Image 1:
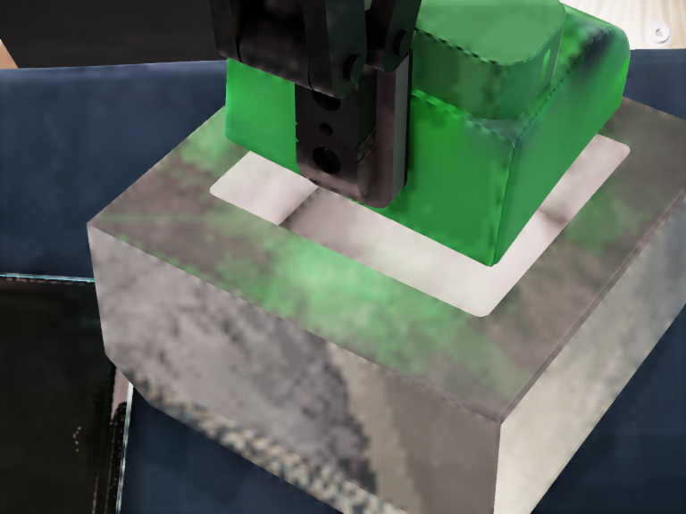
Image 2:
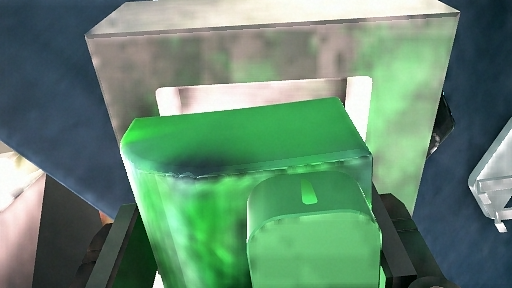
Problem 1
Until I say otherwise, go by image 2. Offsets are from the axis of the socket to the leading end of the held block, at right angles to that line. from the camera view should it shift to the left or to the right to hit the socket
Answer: to the right
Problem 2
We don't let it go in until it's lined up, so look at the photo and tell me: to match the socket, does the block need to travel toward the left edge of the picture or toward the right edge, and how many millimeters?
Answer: Toward the right edge, 7 mm
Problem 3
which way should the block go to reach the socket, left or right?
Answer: right
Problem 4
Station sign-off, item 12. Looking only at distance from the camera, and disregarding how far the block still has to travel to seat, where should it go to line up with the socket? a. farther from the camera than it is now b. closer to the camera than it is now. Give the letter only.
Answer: b
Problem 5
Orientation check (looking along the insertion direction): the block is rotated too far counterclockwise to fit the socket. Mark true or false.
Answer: True
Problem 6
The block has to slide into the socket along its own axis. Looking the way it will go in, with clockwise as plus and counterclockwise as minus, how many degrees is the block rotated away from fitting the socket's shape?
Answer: -3.1°
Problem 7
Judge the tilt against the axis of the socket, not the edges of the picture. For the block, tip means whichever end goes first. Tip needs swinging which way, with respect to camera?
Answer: Toward the camera.
